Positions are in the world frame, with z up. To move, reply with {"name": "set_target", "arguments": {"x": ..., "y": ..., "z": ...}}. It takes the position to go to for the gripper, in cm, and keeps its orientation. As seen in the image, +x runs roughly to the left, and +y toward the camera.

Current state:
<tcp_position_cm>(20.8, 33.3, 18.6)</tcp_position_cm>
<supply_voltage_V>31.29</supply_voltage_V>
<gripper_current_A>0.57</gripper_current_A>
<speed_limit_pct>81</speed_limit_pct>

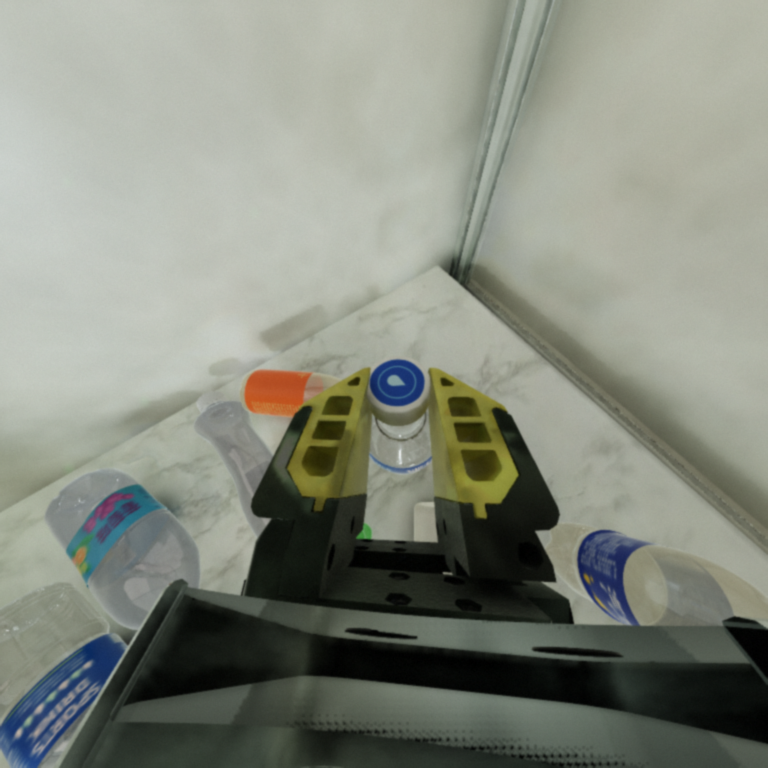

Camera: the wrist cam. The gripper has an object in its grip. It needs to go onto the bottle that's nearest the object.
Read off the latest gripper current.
0.57 A
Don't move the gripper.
{"name": "set_target", "arguments": {"x": 20.8, "y": 33.3, "z": 18.6}}
